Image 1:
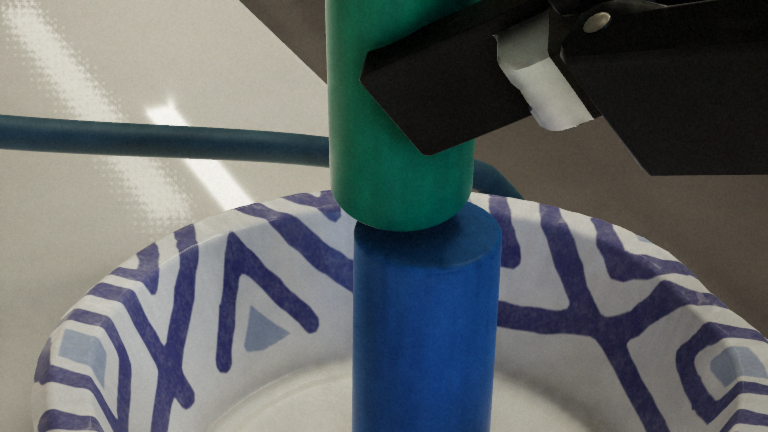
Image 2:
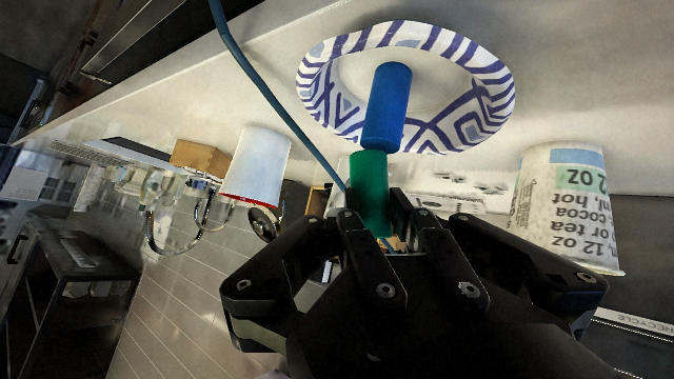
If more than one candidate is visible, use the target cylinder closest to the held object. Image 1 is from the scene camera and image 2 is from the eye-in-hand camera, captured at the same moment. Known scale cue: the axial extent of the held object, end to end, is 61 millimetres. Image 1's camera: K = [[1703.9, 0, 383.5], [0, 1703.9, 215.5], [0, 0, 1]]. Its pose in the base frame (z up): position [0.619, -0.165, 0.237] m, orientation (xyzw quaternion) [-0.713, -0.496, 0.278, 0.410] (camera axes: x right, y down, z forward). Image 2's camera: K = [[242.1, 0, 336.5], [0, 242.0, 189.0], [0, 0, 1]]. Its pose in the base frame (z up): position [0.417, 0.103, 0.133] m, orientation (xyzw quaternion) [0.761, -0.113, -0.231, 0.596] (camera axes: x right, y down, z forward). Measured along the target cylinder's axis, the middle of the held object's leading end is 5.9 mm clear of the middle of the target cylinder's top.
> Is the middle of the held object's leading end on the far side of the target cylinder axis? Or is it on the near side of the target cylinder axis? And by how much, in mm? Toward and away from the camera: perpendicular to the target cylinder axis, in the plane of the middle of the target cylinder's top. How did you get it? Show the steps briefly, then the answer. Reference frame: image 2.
Image 2: leading end at (367, 155), target cylinder at (379, 147)
Image 1: leading end at (401, 183), target cylinder at (428, 228)
Let g be the gap along the axis, d the offset away from image 2's camera, and s the offset to the right in image 2
s ≈ -7.0 mm
In image 2 it looks 7.6 mm out along the axis: 0.93 g + 0.38 d + 0.01 s = 7.6
In image 1 it looks -5.5 mm across the axis (right is positive): -1.0 d = -5.5
Solving: g = 6.0 mm, d = 5.5 mm
Final answer: Far side, 5.5 mm

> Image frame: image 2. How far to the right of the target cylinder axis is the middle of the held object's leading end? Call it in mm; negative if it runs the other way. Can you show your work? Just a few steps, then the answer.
Leading end at (367, 155), target cylinder at (379, 147)
Gap along the axis ≈ 5.9 mm
Pushed straight on, it lands at (369, 148)
Its miss has a component of 9.5 px left
Scale that way ≈ 1.36 px/mm
Offset = 9.5 / 1.36 = 7.0 mm
Final answer: -7.0

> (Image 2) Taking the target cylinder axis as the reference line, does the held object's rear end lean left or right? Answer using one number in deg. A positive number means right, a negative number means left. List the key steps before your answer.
Leading end at (367, 155)
50 mm back along its center line: (370, 222)
If it were straight, that would be at (354, 221)
The difference has a component of 16.7 px right
At about 1.42 px/mm, that's 16.7 / 1.42 = 11.8 mm
Its rear end leans asin(11.8 / 50) = 14° that way, so its leading end points left
Final answer: 14
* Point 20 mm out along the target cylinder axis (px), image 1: (430, 138)
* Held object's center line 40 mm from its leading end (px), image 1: (403, 23)
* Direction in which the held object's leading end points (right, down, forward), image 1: [0.00, 0.72, 0.70]
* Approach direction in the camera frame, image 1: [-0.01, 0.86, 0.51]
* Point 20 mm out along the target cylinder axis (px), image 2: (373, 173)
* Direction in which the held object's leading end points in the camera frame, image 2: [-0.02, -0.98, 0.21]
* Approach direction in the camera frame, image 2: [0.22, -0.96, 0.18]
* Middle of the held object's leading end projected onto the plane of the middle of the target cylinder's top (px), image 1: (400, 209)
